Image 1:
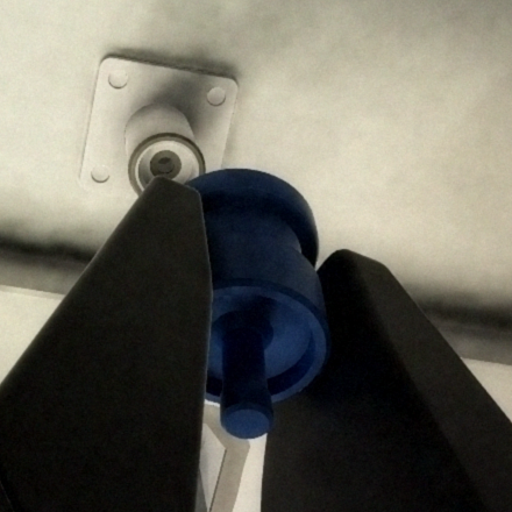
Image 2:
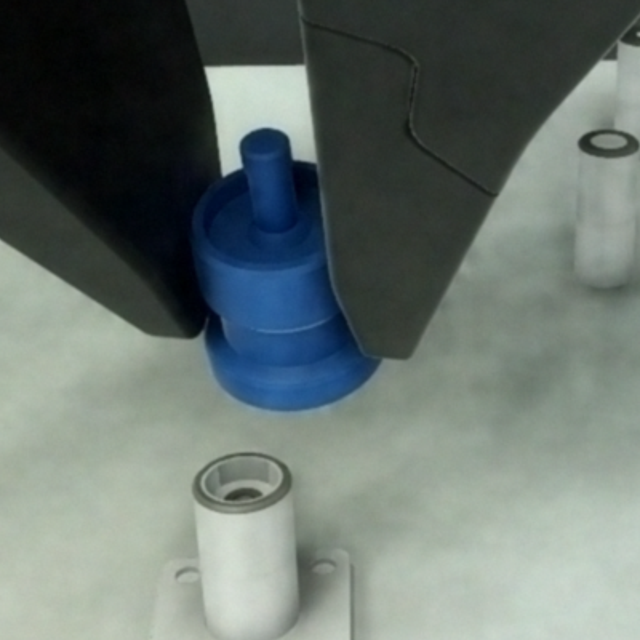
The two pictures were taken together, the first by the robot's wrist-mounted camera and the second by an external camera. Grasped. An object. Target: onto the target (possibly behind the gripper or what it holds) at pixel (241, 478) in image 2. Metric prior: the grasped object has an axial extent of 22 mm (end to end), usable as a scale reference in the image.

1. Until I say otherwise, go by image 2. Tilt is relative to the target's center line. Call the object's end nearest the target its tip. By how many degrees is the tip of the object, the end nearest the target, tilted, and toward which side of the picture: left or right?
5° to the right
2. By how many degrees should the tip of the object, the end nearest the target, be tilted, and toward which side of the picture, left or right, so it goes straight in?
5° to the left
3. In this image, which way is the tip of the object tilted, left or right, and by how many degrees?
Right, 5 degrees
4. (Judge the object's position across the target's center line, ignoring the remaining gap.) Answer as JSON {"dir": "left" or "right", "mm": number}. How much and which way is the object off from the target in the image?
{"dir": "right", "mm": 5}
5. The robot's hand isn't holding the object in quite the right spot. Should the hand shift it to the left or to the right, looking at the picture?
It should shift it to the left.
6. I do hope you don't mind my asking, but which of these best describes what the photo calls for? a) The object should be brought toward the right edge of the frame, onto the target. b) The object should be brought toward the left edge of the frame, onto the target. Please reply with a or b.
b
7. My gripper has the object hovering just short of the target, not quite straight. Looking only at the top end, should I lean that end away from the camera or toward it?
Away from the camera.
